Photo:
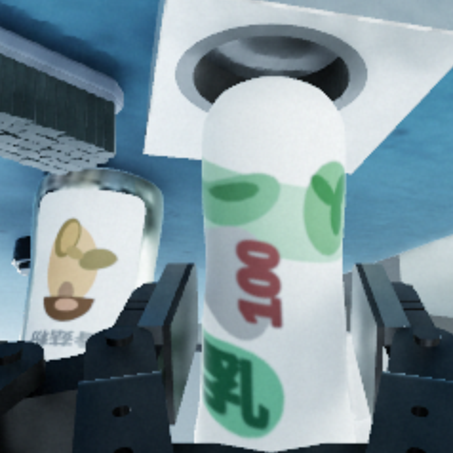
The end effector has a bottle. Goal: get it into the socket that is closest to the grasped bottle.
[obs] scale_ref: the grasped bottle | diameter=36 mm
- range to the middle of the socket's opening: 16.5 cm
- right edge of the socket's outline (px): (349,81)
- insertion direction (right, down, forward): [-0.01, -0.93, 0.37]
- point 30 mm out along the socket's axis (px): (271,189)
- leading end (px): (273,90)
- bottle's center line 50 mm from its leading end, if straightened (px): (274,280)
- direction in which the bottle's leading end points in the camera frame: [-0.01, -0.97, 0.25]
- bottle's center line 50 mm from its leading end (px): (274,284)
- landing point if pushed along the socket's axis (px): (273,82)
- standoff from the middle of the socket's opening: 2 mm
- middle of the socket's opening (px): (271,81)
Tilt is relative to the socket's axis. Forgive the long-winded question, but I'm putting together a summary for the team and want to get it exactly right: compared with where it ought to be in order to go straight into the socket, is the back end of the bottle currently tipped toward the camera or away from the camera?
Away
